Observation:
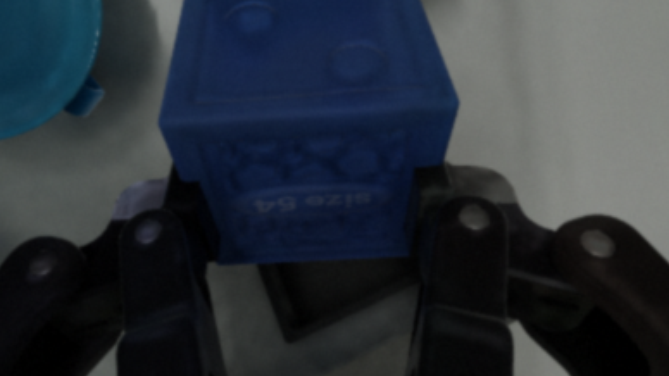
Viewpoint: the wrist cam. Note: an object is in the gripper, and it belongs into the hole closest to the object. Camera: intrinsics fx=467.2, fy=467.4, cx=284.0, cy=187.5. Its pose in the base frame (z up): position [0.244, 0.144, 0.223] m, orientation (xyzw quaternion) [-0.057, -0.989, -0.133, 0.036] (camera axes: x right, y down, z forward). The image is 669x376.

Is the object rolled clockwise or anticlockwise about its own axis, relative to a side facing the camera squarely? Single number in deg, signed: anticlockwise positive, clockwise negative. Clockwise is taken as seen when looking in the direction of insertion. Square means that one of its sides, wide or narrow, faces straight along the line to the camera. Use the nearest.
1
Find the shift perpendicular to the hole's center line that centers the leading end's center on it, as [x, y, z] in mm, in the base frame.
[-4.1, 0.7, 3.3]
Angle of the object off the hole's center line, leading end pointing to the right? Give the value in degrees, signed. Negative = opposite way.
-13
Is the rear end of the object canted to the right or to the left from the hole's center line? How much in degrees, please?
Right, 13°
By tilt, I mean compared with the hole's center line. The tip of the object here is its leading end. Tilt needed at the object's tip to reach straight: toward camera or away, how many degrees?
Toward, 4°
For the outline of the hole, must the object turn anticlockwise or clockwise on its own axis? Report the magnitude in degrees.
Anticlockwise, 19°
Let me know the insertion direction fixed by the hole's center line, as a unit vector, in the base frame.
[-0.28, 0.80, -0.53]
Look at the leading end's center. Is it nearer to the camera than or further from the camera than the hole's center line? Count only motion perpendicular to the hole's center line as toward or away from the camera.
Further
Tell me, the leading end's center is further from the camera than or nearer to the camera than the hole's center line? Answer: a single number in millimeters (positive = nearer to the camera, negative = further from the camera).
-4
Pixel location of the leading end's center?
(309, 184)
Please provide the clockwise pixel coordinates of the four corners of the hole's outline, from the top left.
(241, 201), (375, 132), (465, 247), (293, 334)
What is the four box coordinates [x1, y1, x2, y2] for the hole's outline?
[241, 132, 465, 334]
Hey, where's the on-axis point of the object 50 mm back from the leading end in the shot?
(301, 38)
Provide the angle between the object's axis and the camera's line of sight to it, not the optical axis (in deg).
39°
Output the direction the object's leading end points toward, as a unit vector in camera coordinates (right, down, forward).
[0.08, 0.62, 0.78]
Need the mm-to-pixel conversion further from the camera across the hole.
2.5
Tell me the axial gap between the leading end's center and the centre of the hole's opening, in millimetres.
18 mm
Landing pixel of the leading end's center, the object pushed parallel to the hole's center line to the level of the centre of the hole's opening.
(325, 217)
